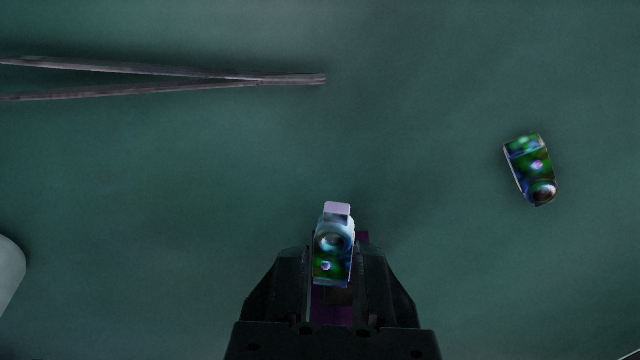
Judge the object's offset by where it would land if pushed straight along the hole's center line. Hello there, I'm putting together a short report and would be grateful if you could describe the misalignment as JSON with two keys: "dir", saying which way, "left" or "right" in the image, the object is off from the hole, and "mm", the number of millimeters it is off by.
{"dir": "left", "mm": 4.6}

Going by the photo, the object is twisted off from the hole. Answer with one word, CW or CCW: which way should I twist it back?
CCW

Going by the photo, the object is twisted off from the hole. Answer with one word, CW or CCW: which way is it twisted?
CW

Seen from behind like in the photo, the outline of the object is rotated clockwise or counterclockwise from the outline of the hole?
clockwise

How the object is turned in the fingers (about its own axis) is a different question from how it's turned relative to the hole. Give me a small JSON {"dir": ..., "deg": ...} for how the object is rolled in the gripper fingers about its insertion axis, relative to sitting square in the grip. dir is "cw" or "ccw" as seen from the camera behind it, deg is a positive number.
{"dir": "cw", "deg": 6.4}
